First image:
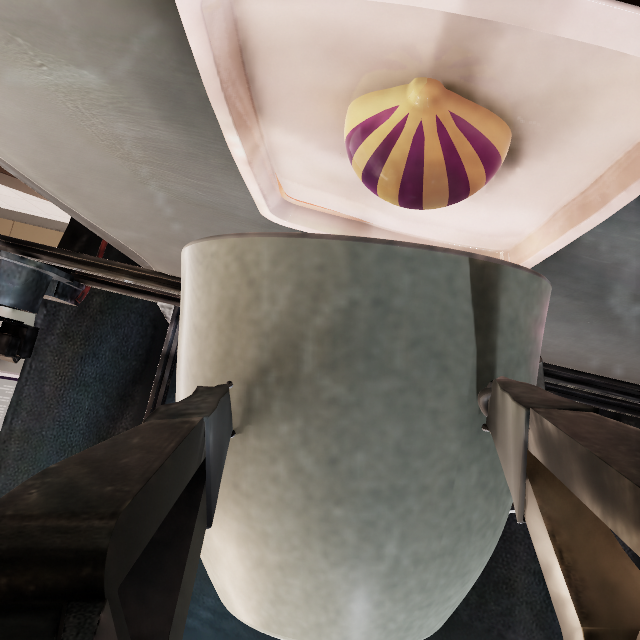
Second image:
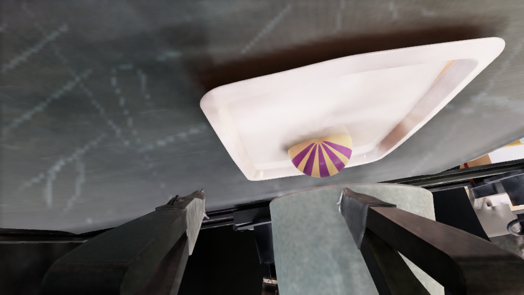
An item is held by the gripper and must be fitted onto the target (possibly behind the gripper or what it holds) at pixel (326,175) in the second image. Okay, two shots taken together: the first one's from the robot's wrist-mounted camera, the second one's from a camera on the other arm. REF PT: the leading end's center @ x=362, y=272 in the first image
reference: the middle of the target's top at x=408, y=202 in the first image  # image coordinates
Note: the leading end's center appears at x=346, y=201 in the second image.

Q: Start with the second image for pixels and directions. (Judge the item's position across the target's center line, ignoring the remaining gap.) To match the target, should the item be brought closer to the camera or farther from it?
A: Farther
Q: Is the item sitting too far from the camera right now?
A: No
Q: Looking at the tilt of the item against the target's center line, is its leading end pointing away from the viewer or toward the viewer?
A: away
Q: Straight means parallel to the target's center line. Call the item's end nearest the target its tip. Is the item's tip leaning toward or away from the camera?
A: It's leaning away from the camera.
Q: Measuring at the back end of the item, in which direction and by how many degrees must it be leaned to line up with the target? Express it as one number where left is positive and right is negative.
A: -7°
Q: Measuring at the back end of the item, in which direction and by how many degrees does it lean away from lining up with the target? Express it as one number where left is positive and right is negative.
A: +7°
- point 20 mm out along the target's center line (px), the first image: x=395, y=258
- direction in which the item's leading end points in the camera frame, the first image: [0.10, -0.99, 0.07]
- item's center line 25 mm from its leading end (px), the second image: x=349, y=233
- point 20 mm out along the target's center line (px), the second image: x=331, y=198
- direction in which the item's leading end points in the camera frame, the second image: [-0.01, -0.93, 0.37]
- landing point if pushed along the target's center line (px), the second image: x=339, y=171
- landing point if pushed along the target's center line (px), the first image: x=378, y=205
